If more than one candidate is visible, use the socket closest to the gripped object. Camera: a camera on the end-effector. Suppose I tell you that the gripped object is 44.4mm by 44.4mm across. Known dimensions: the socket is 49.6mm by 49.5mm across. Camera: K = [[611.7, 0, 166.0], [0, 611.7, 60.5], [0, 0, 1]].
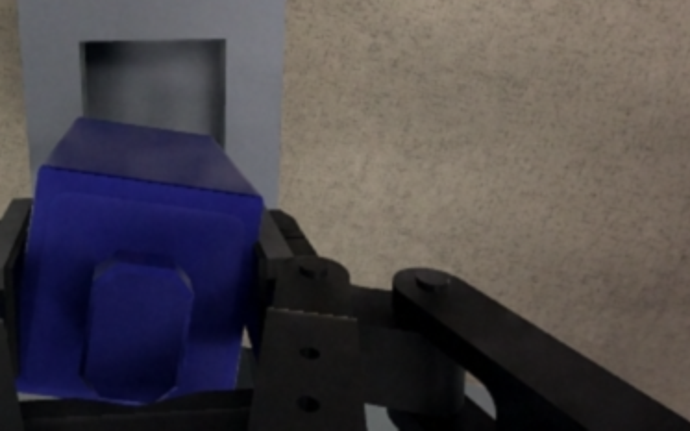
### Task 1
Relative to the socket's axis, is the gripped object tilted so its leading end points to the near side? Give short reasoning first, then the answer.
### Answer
Leading end at [135, 194]
50 mm back along its center line: [135, 246]
If it were straight, that would be at [130, 292]
The difference has a component of 42.7 px to the near side
At about 3.66 px/mm, that's 42.7 / 3.66 = 11.7 mm
Its back end leans asin(11.7 / 50) = 14° that way, so its leading end points to the far side
Answer: No
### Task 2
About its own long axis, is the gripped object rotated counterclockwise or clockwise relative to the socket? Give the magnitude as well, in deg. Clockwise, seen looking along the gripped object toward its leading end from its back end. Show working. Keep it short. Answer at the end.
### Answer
Across its leading end, its midline runs from [65, 184] to [203, 203]
Matched to the socket, that would run from [65, 196] to [204, 191]
So it's rolled about 10° clockwise
Answer: 10 degrees clockwise
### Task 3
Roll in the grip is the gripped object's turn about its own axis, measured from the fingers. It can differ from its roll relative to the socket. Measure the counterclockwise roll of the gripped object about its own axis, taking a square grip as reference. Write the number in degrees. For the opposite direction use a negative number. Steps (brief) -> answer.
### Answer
Across its leading end, its midline runs from [65, 184] to [203, 203]
Square in the fingers, that would run from [65, 196] to [204, 191]
So it's rolled about 10° clockwise
Answer: -10
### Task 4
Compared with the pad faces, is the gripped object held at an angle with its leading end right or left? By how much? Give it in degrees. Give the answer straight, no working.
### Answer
0 degrees
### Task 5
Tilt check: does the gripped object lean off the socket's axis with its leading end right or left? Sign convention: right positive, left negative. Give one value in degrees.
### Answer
-1
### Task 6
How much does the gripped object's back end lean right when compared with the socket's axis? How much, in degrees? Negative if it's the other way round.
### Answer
1
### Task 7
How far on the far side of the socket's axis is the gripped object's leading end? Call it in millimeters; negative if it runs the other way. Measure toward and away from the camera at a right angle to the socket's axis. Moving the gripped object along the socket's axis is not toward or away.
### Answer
21.2
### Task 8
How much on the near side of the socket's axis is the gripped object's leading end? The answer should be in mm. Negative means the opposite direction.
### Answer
-21.2
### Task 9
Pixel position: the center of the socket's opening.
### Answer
[154, 109]
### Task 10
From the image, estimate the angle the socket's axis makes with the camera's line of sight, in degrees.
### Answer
20
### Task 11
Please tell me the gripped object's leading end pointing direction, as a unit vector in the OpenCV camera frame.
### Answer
[-0.05, -0.03, 1.00]
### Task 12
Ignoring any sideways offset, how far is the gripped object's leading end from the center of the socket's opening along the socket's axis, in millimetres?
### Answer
21.1 mm
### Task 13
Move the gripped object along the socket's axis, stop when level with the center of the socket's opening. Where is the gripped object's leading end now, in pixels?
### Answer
[136, 166]
